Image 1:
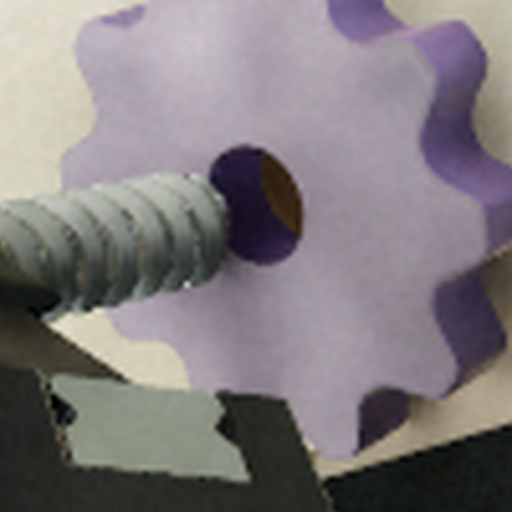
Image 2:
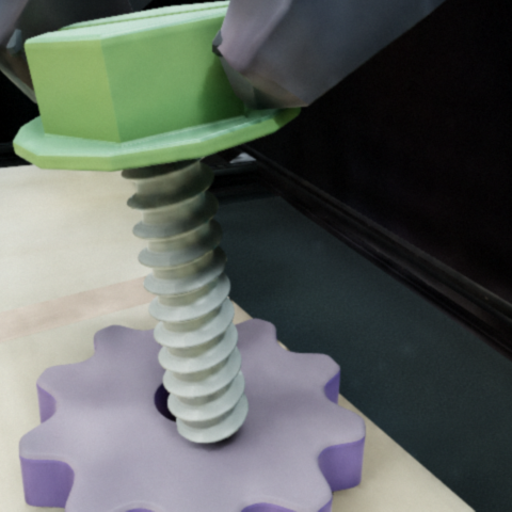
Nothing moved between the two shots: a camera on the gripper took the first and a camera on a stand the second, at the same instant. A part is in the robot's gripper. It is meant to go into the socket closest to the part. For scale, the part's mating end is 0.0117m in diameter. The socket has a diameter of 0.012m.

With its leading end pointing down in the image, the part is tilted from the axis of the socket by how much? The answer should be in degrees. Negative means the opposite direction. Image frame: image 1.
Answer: 7.4

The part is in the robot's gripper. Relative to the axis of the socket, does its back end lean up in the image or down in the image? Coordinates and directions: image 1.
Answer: up

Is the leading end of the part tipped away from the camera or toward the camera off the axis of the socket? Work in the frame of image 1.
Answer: away

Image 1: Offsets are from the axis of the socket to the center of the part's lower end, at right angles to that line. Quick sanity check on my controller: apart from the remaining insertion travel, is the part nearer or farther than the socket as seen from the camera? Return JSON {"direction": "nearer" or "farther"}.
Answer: {"direction": "farther"}

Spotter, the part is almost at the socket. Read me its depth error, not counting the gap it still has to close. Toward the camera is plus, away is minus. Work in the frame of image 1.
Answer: -7 mm
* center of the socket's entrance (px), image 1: (253, 205)
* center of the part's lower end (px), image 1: (193, 227)
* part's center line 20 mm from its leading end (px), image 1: (50, 258)
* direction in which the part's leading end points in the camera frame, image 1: [0.72, -0.09, 0.69]
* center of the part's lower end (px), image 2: (212, 420)
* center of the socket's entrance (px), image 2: (192, 397)
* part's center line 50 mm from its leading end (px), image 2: (155, 89)
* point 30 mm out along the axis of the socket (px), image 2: (189, 222)
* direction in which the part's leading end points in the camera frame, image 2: [0.16, 0.93, 0.32]
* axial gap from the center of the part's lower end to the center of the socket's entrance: 0.001 m
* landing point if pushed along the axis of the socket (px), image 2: (212, 427)
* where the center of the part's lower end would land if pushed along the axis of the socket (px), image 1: (201, 224)

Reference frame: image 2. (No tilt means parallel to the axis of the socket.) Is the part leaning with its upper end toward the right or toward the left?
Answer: Its upper end is leaning toward the left.

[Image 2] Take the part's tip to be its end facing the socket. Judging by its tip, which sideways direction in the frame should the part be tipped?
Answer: Left
